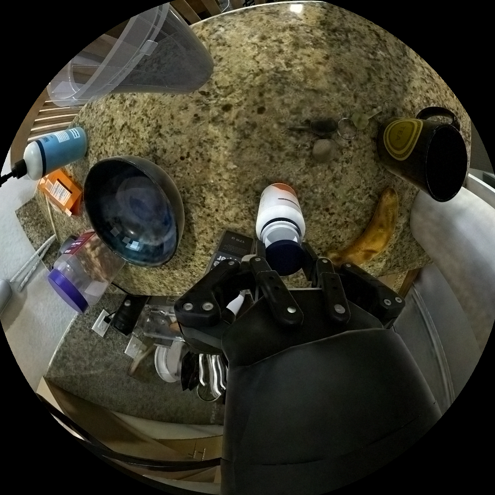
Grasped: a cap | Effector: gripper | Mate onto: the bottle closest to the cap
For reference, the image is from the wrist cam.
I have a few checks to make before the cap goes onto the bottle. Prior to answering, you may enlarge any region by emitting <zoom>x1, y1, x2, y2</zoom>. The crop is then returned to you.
<zoom>230, 190, 330, 290</zoom>
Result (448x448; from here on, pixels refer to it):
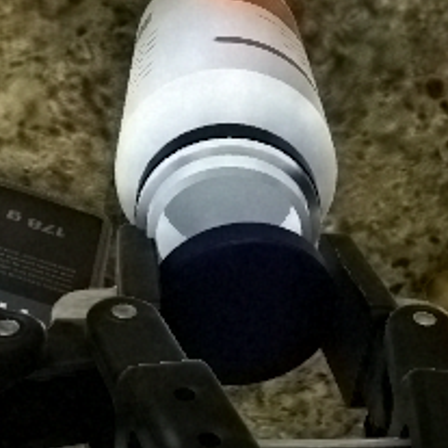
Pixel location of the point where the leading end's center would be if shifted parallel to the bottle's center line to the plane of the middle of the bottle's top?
(239, 288)
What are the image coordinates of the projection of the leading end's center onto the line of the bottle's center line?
(229, 249)
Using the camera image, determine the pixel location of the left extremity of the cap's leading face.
(146, 309)
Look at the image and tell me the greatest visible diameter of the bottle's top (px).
165 px
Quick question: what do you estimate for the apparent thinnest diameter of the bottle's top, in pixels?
134 px
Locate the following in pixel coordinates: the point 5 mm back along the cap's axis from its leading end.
(243, 315)
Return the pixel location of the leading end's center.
(239, 299)
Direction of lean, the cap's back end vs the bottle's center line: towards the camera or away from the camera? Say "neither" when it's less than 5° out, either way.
neither
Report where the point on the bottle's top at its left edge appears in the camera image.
(145, 242)
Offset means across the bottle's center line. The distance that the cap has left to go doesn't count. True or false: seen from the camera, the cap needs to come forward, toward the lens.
True
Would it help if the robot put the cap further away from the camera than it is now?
No
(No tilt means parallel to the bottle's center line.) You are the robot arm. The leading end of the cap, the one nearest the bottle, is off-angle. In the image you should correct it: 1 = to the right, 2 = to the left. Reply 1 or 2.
1
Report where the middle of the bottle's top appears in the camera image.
(229, 238)
